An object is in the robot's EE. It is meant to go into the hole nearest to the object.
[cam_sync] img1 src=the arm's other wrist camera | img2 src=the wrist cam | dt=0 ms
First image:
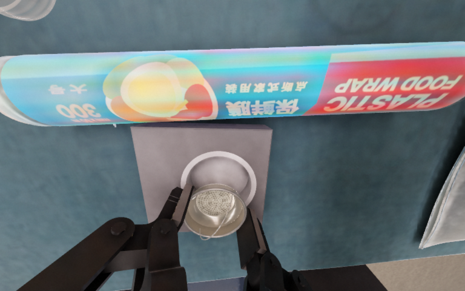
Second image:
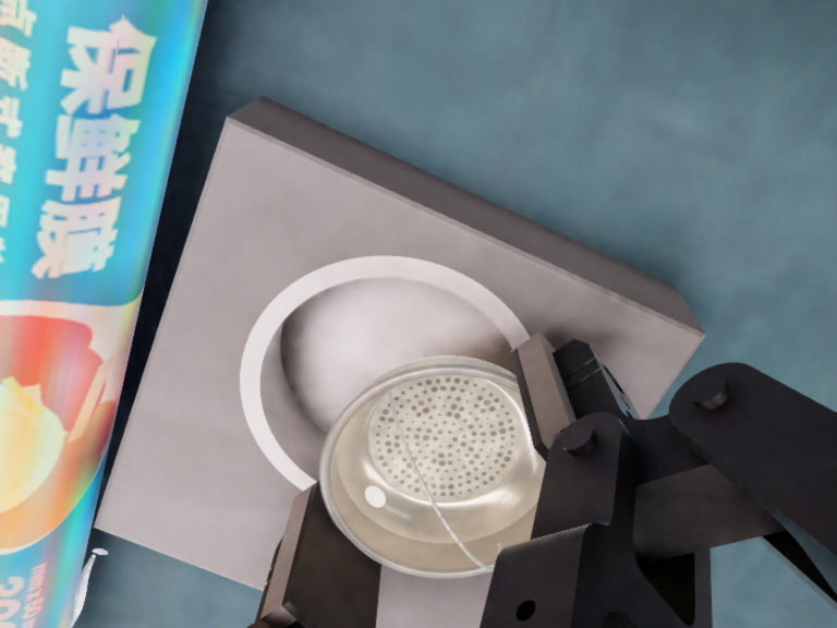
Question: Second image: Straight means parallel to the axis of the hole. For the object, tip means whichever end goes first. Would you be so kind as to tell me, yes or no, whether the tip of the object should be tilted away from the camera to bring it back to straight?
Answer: No
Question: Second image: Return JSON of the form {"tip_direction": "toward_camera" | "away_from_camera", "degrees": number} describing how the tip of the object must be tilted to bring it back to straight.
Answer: {"tip_direction": "toward_camera", "degrees": 2}
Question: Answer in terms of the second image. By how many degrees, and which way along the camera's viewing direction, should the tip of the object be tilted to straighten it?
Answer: 2° toward the camera
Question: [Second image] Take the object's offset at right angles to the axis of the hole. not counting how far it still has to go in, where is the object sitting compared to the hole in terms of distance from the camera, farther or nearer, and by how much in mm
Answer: farther, 7.2 mm
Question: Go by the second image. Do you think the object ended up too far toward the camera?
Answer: No
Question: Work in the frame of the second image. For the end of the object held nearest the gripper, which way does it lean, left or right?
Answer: right
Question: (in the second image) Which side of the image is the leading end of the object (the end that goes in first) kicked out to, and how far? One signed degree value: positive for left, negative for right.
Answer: 4°
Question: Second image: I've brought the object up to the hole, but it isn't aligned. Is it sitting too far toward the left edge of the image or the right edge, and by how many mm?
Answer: The right edge, 12.9 mm
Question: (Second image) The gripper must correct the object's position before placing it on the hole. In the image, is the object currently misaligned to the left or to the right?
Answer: To the right
